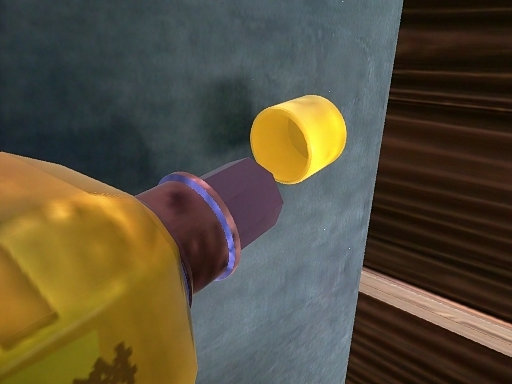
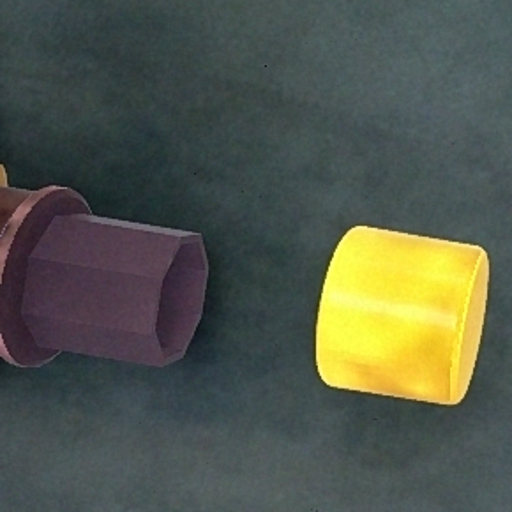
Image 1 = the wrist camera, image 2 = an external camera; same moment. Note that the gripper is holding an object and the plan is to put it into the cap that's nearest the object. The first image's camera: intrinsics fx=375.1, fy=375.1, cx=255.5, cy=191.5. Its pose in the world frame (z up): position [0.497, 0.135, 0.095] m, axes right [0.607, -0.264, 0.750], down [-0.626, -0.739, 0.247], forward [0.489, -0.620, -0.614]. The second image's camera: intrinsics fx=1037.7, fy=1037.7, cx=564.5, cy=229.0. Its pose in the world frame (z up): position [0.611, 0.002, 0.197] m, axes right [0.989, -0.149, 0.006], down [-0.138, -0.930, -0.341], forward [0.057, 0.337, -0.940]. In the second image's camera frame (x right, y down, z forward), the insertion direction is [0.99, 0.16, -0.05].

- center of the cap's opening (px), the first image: (278, 147)
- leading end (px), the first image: (252, 193)
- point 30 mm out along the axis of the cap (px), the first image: (219, 175)
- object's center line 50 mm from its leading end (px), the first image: (108, 277)
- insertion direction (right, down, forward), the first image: [0.66, -0.37, 0.66]
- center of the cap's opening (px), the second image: (339, 303)
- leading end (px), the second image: (183, 299)
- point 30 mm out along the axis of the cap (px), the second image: (181, 277)
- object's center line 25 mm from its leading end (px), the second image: (43, 276)
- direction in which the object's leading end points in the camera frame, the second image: [0.99, 0.16, -0.02]
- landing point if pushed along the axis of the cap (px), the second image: (321, 322)
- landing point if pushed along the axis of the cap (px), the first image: (298, 167)
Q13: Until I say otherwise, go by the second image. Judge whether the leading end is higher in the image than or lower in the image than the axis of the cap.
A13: lower
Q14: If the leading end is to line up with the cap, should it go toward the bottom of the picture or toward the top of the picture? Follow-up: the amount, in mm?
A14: up, 4 mm
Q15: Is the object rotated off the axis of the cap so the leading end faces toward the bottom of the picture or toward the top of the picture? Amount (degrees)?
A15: up, 0.2°
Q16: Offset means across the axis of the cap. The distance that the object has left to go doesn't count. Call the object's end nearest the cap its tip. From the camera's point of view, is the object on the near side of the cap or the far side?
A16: The near side.
